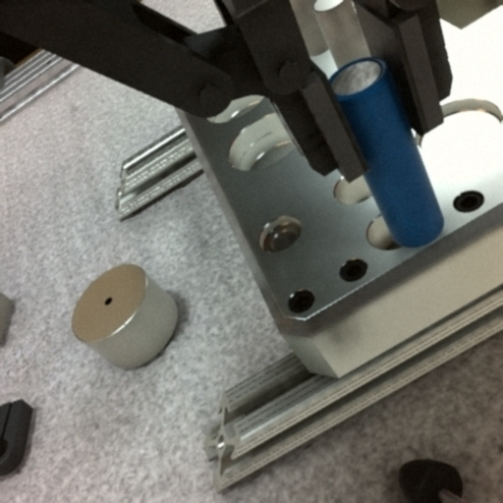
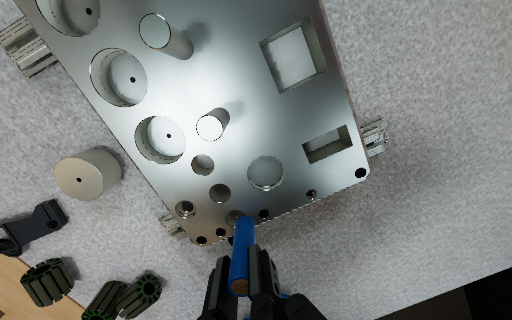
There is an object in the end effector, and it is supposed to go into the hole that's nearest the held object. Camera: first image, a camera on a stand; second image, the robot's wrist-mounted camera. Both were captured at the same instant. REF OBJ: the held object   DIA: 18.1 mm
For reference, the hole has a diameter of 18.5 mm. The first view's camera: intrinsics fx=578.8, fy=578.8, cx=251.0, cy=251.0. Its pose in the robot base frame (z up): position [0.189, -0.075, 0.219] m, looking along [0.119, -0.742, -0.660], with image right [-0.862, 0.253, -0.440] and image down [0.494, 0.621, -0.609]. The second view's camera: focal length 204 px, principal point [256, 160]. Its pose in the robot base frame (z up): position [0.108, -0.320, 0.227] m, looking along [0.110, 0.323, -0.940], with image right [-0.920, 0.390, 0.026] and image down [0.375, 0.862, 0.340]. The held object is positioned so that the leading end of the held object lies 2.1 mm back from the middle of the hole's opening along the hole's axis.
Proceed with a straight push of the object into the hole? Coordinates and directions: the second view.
No. Shift the object 9 mm left and 3 mm toward the camera. Then push it straight in.
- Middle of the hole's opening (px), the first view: [393, 228]
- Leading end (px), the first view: [417, 228]
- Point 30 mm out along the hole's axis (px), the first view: [366, 169]
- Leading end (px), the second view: [245, 223]
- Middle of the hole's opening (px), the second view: [235, 218]
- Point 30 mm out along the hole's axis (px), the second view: [233, 242]
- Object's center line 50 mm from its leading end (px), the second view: [242, 269]
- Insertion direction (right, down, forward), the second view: [-0.03, -0.34, 0.94]
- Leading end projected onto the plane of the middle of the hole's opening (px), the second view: [245, 222]
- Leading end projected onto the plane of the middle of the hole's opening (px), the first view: [419, 231]
